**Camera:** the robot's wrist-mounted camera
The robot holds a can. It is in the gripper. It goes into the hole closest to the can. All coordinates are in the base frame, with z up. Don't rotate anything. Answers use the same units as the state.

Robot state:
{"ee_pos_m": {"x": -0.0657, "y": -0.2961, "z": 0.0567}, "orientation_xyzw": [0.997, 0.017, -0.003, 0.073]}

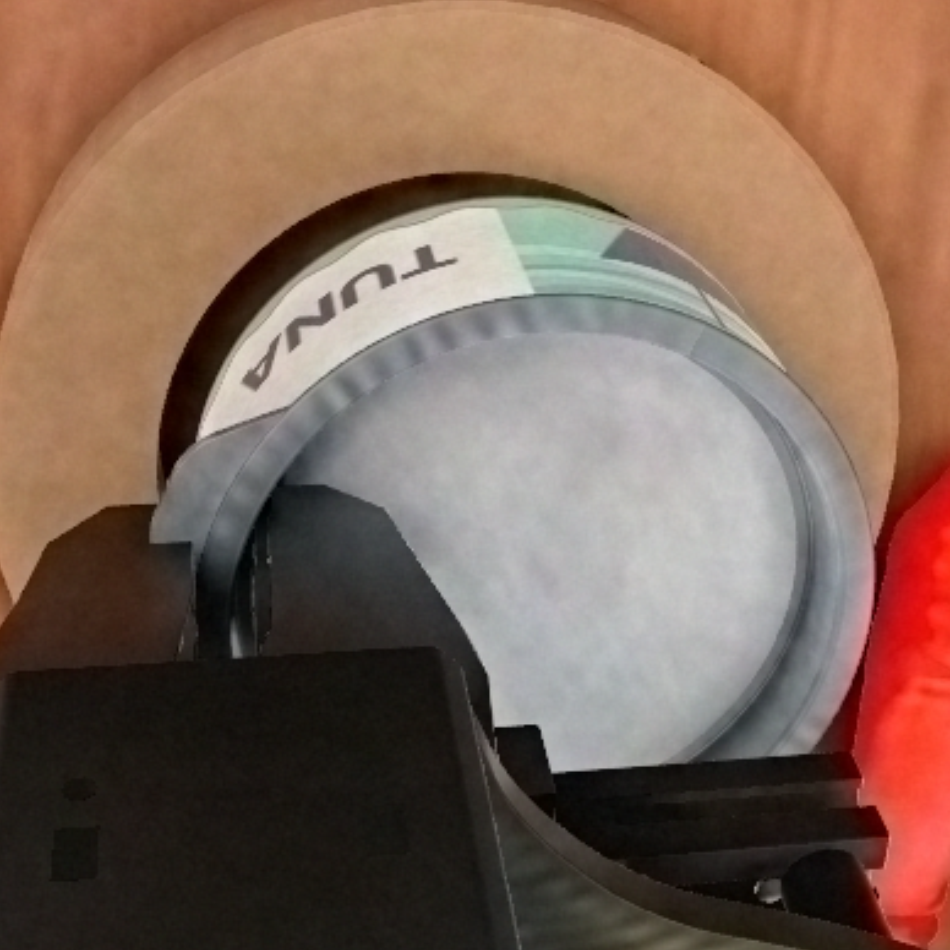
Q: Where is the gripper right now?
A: {"x": -0.0657, "y": -0.2961, "z": 0.0567}

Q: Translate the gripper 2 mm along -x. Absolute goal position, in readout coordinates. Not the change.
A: {"x": -0.0677, "y": -0.2961, "z": 0.0567}
